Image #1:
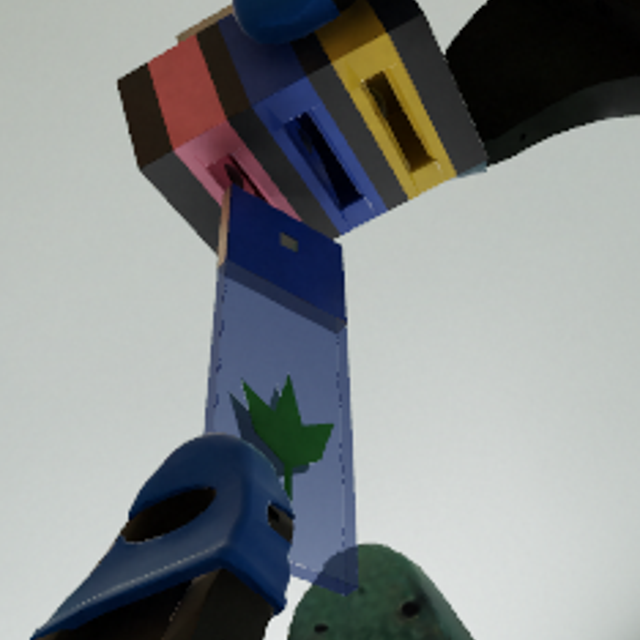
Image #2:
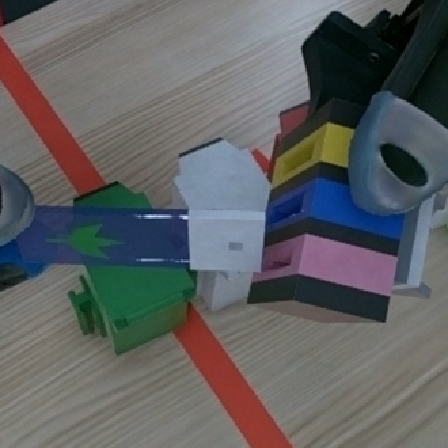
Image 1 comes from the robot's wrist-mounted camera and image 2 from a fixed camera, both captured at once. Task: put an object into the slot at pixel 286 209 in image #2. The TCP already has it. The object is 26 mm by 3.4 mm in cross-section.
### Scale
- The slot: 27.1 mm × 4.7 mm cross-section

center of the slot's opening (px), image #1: (325, 162)
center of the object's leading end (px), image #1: (284, 220)
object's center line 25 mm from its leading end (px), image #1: (283, 309)
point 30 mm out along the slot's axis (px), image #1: (377, 281)
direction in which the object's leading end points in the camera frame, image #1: [0.06, -0.68, 0.73]
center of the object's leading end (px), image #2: (264, 242)
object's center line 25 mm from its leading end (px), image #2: (179, 240)
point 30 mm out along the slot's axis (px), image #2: (191, 185)
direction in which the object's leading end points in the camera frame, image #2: [0.99, 0.03, -0.12]
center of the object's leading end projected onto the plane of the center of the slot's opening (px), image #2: (281, 247)
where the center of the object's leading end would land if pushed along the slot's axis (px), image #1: (276, 199)
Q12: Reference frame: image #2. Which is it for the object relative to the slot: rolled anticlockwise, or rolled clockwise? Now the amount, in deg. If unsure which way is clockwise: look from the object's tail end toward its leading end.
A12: 29° anticlockwise
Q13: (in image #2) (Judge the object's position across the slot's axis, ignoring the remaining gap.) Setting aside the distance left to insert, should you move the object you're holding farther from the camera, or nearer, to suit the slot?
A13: Farther
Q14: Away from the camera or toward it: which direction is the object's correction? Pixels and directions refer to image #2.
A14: Away from the camera.
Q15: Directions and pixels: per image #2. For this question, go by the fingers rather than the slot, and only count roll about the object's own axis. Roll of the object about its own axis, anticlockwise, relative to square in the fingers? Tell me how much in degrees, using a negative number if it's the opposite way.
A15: 14
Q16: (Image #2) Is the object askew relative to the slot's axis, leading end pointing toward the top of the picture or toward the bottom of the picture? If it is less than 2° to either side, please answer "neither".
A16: up
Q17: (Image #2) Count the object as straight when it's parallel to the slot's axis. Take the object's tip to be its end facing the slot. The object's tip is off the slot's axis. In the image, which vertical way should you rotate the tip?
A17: Down
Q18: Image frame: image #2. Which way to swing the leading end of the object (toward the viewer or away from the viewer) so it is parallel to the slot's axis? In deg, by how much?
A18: 13° away
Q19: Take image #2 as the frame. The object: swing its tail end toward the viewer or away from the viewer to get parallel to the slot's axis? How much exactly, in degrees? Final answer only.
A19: 13° toward
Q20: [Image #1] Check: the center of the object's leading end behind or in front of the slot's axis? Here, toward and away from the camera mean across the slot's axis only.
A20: behind
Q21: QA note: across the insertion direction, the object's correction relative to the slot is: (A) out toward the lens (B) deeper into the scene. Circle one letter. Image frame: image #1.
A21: A
